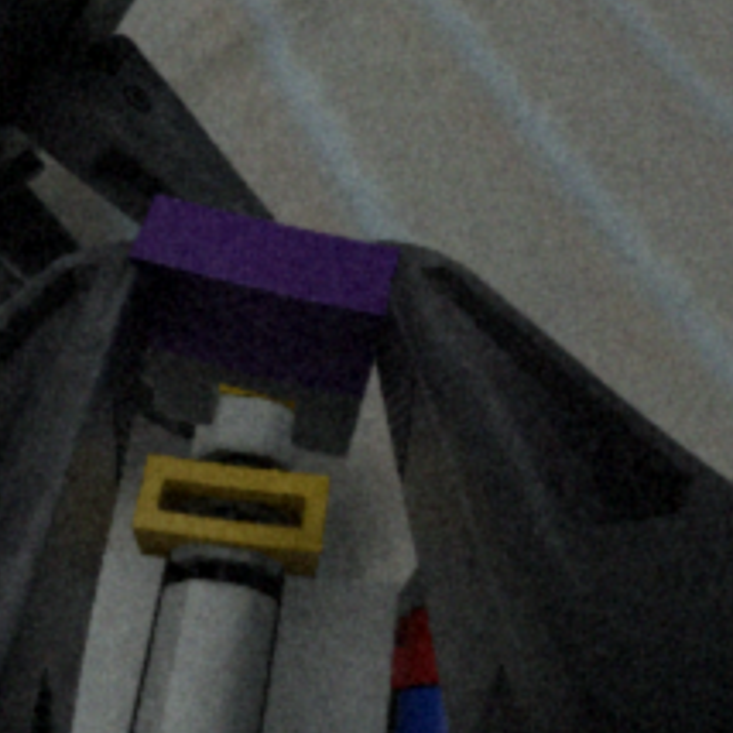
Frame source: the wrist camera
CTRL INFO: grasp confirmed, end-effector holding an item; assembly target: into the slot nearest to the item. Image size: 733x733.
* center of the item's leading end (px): [253, 432]
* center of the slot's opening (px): [232, 504]
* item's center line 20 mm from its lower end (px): [258, 363]
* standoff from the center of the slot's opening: 51 mm
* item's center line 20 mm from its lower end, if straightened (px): [256, 363]
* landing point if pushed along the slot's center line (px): [248, 541]

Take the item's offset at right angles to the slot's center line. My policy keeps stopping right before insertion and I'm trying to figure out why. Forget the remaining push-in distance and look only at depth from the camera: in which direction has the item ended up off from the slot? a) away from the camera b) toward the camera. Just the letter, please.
b

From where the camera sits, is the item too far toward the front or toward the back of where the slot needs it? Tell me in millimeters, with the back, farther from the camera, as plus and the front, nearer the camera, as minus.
-7 mm

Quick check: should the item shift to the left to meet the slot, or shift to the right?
It should shift to the left.

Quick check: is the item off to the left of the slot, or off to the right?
It's off to the right.

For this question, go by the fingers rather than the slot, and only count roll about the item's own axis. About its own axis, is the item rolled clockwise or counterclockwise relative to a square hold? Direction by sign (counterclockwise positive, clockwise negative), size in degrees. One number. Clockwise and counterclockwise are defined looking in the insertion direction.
-15

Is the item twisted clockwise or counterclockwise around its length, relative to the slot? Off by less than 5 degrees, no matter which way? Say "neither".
clockwise

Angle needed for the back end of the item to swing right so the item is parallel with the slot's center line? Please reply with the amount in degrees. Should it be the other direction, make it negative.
-1
